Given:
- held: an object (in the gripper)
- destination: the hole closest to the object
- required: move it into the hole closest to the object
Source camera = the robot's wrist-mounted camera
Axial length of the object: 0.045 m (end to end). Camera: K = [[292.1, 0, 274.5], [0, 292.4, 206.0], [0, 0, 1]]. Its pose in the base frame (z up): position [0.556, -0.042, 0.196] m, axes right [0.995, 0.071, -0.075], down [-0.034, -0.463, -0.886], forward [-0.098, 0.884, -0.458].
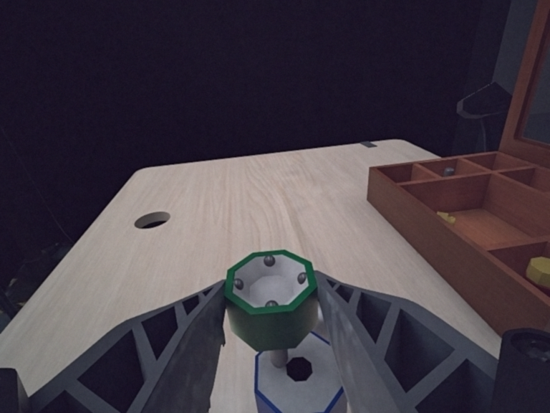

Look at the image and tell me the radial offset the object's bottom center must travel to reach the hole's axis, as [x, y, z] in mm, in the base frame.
[8.0, -1.7, 0.0]

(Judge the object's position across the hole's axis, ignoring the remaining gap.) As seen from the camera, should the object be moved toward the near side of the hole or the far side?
near

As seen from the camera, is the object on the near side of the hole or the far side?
far

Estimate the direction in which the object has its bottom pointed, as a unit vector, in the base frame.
[0.00, 0.01, -1.00]

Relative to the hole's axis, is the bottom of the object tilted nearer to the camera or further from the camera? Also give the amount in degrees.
further, 0.7 degrees

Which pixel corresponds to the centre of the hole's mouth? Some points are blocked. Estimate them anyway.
[299, 368]

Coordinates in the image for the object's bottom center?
[279, 362]

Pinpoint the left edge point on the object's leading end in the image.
[271, 362]

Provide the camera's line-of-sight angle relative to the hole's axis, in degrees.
33.5 degrees

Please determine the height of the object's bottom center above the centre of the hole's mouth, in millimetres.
1.3 mm

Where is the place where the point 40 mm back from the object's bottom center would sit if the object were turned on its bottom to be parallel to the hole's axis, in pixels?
[271, 287]

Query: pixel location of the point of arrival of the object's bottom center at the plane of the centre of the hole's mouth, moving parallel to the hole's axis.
[279, 364]

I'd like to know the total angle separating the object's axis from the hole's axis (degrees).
0.7 degrees
